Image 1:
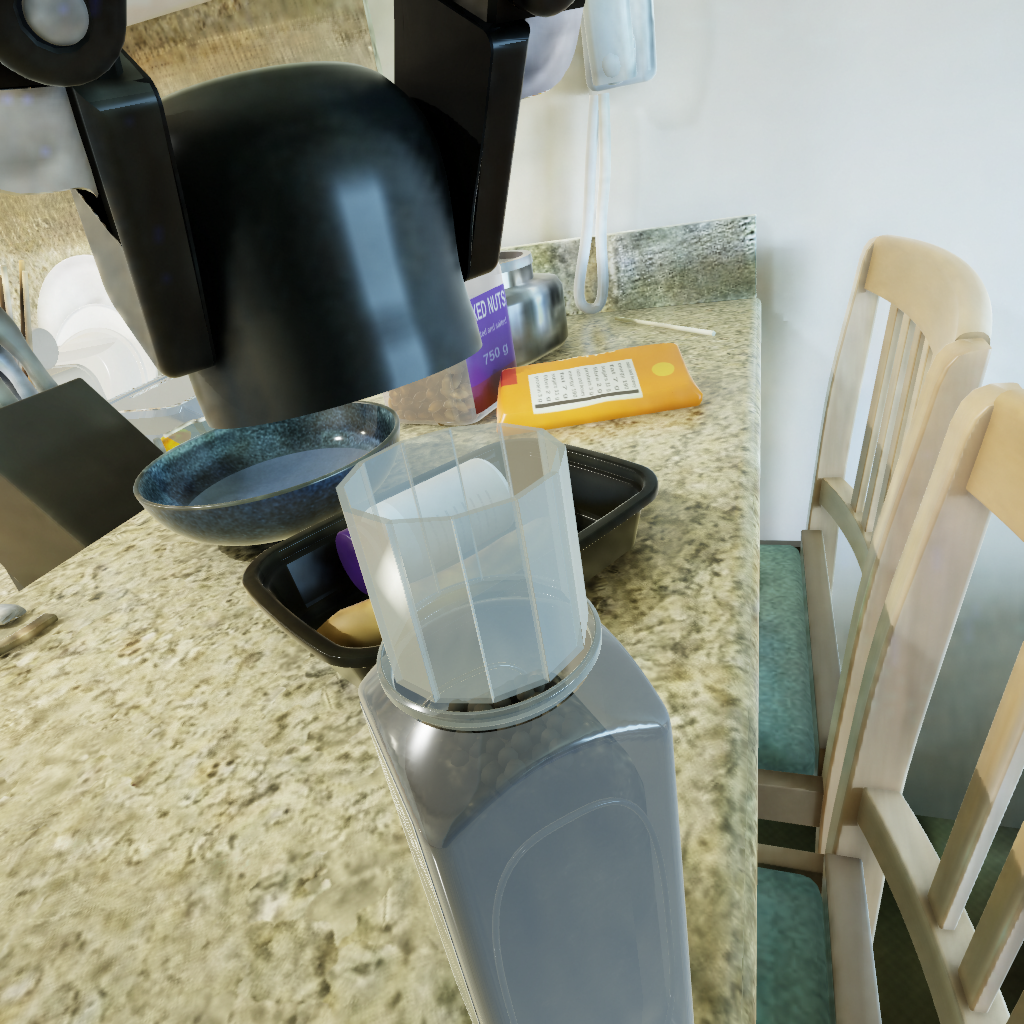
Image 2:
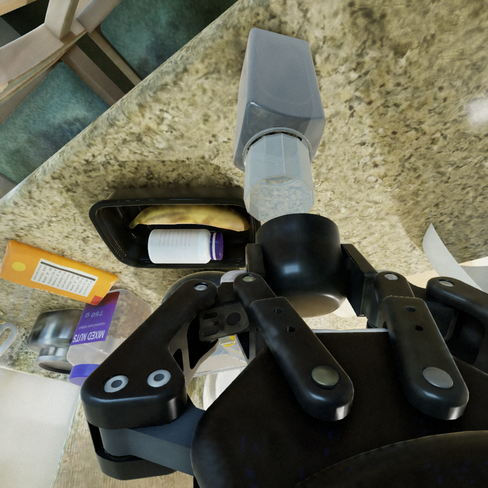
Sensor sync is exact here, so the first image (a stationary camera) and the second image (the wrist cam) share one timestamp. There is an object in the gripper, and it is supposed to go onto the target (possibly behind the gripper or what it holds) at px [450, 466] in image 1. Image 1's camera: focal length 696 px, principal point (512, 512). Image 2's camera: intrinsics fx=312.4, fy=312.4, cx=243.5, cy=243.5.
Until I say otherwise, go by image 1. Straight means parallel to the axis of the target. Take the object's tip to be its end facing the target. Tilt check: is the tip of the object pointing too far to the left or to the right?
right
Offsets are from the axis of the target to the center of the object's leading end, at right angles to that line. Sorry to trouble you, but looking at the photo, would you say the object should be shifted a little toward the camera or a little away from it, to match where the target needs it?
toward
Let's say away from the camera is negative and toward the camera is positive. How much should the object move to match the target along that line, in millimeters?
+5 mm
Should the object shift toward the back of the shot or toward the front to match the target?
Toward the front
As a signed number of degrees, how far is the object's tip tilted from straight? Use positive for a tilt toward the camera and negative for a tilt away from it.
+6°
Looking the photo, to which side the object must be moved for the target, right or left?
Right
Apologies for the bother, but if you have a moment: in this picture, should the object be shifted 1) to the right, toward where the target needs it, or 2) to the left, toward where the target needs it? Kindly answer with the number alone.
1
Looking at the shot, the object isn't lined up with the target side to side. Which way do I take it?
Right
